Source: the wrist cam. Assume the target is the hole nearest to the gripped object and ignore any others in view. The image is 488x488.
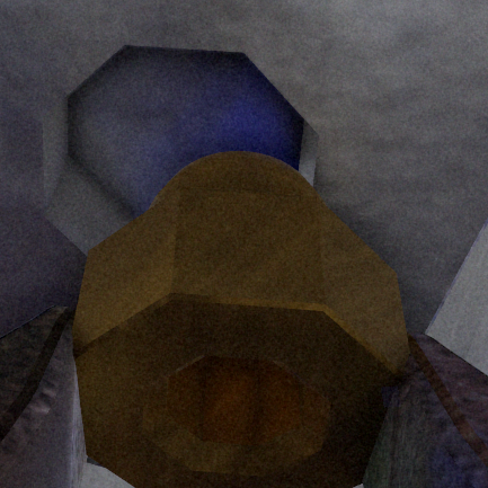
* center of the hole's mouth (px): (177, 177)
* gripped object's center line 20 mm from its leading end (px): (234, 396)
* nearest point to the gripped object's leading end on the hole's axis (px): (175, 189)
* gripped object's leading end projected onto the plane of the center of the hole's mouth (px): (238, 199)
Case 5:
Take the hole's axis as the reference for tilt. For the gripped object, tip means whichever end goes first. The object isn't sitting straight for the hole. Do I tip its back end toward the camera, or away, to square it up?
Toward
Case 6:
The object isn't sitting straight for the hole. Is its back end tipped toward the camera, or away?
Away
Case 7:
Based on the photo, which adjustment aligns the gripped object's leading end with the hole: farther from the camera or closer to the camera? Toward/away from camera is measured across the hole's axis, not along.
closer
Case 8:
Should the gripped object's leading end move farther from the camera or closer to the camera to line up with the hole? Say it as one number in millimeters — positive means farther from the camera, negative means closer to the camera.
-1.8
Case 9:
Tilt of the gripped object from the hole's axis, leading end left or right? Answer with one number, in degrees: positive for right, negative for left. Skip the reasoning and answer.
0
